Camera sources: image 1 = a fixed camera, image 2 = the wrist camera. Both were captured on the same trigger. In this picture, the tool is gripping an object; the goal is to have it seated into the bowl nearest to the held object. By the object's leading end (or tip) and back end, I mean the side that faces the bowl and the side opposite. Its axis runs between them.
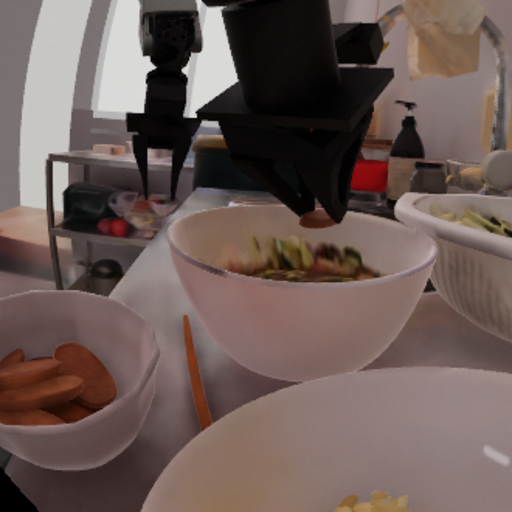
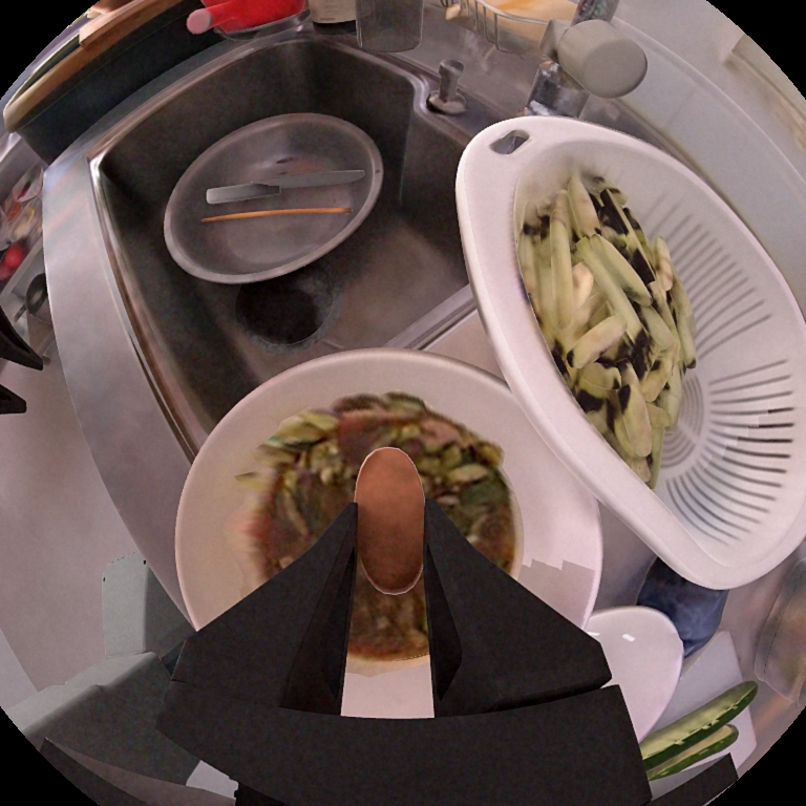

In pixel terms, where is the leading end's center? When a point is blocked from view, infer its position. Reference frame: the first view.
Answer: (322, 221)

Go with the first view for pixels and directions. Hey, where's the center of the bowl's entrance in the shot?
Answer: (302, 231)

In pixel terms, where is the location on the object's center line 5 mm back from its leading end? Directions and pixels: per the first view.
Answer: (322, 215)

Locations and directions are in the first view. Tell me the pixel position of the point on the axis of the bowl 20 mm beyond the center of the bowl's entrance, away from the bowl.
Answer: (303, 202)

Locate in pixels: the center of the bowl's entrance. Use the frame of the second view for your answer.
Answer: (385, 588)

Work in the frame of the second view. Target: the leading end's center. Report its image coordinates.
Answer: (391, 525)

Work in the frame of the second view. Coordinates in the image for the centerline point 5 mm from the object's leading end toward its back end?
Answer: (390, 528)

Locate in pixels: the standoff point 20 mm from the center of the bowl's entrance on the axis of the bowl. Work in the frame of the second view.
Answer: (383, 610)

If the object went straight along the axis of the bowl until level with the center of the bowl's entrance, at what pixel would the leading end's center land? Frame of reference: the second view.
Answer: (391, 524)

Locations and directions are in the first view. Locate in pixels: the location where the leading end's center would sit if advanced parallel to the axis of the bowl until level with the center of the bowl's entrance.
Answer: (321, 225)

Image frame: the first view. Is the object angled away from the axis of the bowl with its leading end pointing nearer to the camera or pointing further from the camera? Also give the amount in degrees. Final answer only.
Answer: 0.6° nearer

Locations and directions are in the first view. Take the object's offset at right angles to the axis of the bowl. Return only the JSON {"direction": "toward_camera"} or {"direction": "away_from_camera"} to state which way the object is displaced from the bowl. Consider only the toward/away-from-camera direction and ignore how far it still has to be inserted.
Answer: {"direction": "away_from_camera"}

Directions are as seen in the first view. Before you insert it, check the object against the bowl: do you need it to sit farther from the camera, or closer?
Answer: Closer

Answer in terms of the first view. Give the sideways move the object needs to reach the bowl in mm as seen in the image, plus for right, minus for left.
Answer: -13.4 mm

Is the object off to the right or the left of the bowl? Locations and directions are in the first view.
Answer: It's off to the right.
